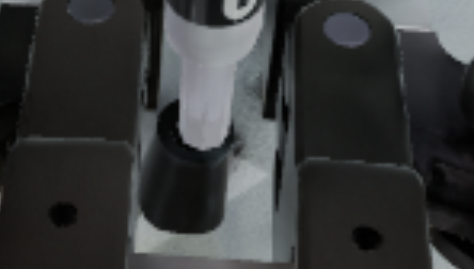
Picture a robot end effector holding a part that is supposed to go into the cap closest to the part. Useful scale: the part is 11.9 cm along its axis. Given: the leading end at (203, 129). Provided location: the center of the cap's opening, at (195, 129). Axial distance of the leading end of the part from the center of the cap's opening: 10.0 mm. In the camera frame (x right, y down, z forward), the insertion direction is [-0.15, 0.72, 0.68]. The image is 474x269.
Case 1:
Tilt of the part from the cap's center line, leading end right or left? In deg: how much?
right, 6°

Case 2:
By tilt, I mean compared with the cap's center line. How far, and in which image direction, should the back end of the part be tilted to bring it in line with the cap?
6° to the right

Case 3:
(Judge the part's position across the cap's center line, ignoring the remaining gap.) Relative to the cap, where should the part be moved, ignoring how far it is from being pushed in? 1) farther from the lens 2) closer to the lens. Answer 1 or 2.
1

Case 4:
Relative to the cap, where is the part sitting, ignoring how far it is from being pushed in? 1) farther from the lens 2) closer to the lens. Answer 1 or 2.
2
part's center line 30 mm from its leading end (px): (212, 22)
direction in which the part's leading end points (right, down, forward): [-0.04, 0.73, 0.68]
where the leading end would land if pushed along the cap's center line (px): (195, 160)
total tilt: 6°
